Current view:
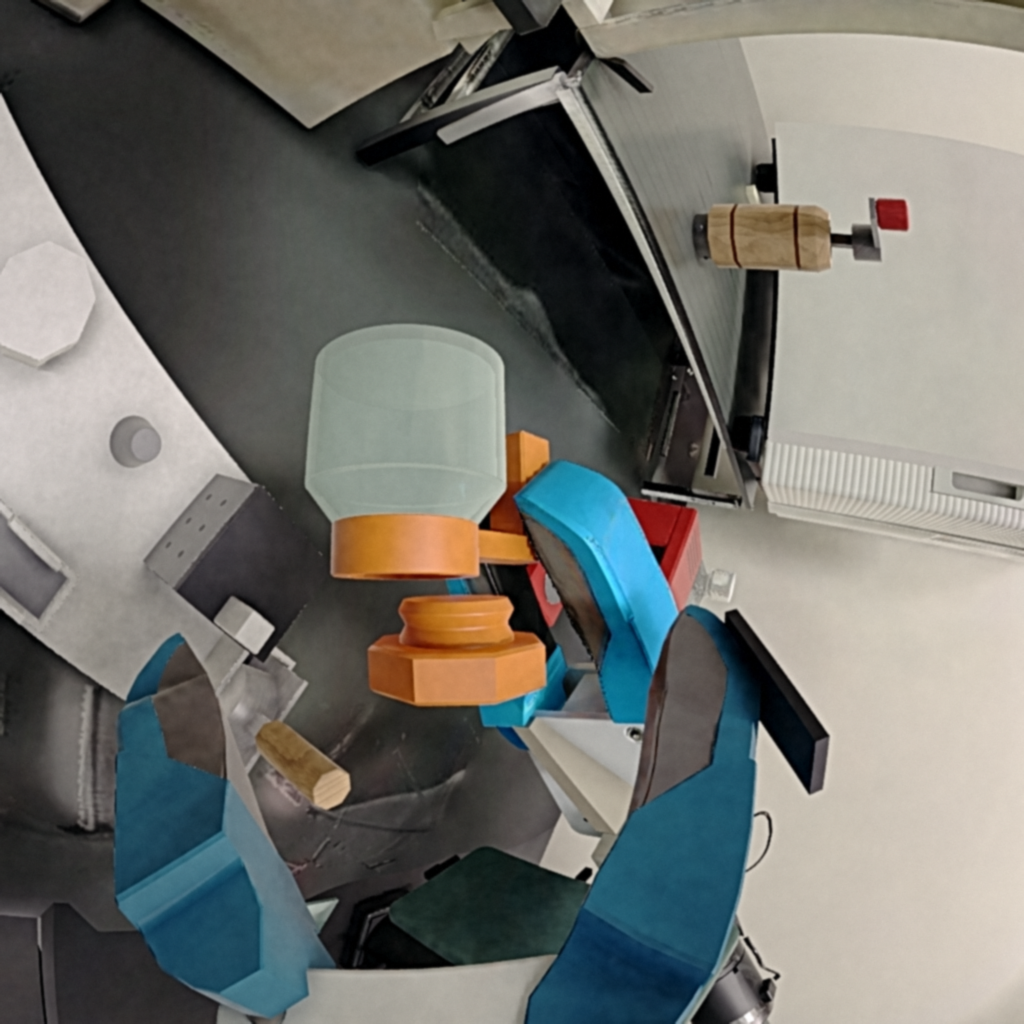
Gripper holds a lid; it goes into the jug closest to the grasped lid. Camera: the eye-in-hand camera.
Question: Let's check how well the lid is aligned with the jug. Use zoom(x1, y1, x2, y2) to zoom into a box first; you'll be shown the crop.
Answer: zoom(220, 470, 640, 890)
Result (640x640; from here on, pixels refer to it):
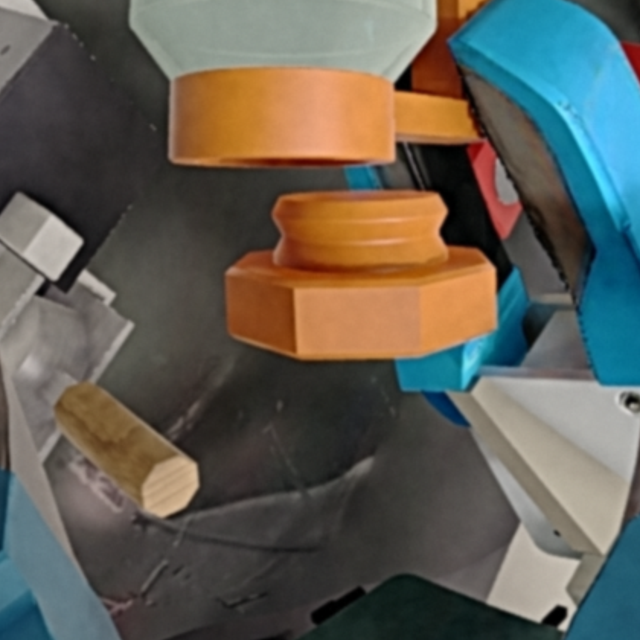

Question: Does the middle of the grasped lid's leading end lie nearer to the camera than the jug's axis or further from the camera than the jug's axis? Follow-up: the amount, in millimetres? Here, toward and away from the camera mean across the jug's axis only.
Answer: Can't tell exactly from this view: somewhere between 19.0 mm nearer and 2.0 mm nearer. A closer look or another angle would help.

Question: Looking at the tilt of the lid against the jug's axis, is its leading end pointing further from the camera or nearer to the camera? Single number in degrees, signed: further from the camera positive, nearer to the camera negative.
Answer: -4

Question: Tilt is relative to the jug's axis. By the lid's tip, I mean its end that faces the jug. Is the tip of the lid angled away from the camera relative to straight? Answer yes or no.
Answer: no

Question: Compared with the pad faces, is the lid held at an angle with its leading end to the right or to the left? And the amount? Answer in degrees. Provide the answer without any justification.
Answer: 2° right

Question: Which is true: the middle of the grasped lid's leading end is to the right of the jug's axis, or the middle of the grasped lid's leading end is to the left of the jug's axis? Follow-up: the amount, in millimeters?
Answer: 13.4 mm right

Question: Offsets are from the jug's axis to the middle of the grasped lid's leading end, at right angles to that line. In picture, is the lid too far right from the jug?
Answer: Yes

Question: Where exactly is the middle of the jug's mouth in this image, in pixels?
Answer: (282, 162)

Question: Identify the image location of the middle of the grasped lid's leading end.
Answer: (359, 195)

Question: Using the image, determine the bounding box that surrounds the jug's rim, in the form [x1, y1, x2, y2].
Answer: [194, 158, 370, 166]

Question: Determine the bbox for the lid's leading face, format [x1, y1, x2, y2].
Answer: [275, 190, 442, 202]

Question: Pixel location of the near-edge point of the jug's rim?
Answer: (277, 158)

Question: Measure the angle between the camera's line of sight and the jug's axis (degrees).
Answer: 87

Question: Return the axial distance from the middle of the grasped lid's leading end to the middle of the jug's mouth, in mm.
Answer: 6.0

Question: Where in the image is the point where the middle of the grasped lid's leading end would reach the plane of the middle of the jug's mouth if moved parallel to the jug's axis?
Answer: (358, 161)

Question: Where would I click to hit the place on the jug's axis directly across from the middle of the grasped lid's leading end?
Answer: (282, 196)
